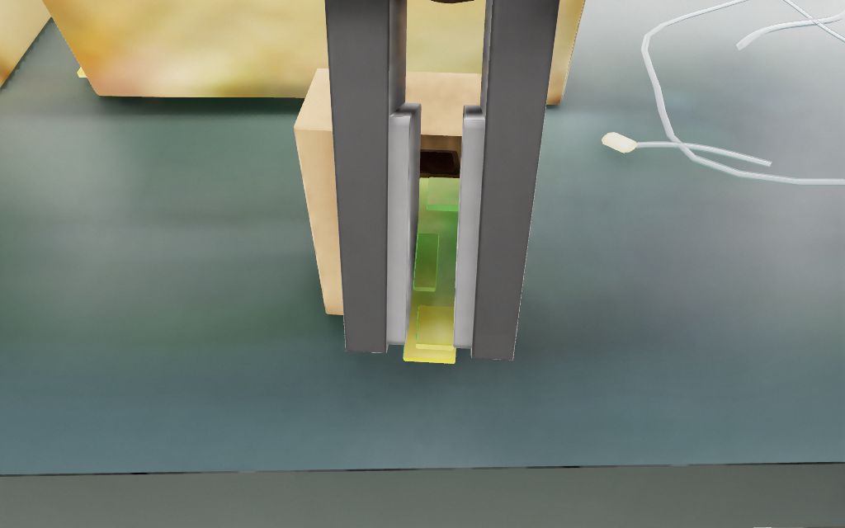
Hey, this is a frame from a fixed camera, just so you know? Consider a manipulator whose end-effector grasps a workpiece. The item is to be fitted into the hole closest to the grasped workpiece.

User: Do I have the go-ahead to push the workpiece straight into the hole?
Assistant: Not yet. Swing the workpiece's tail end 12 deg toward the camera, pivoting on its leading end. Move the workpiece 2.7 mm left and 2.5 mm toward the camera. Then slide it straight in.
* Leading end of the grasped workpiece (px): [441, 177]
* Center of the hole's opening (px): [429, 161]
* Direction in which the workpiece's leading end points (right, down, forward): [0.07, -0.83, 0.55]
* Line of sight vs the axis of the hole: 36 deg
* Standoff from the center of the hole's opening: 1.5 mm
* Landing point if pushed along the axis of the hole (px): [441, 173]
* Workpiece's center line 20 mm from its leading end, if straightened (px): [435, 245]
